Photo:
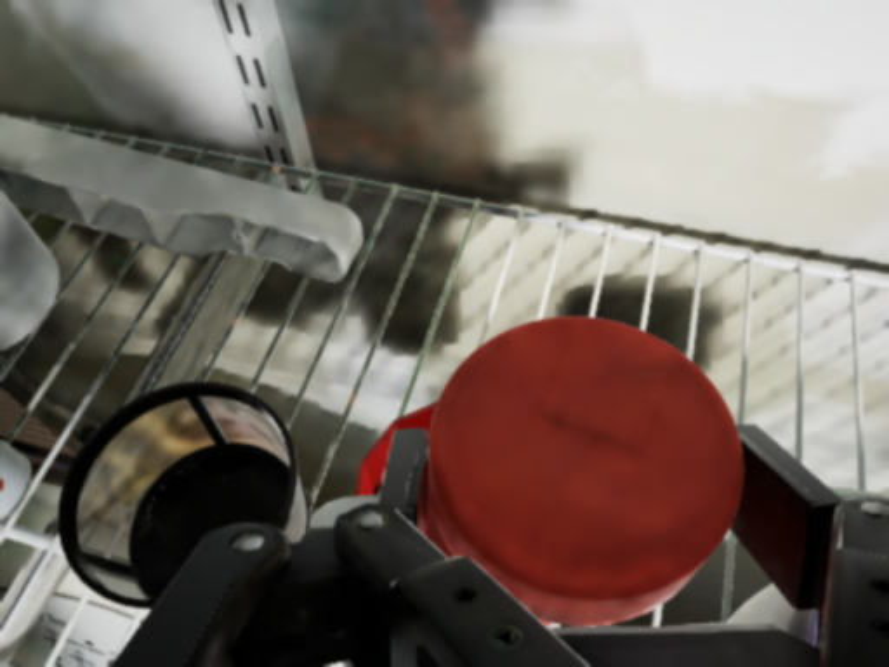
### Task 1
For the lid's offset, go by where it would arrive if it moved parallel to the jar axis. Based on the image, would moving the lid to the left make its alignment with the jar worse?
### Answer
No
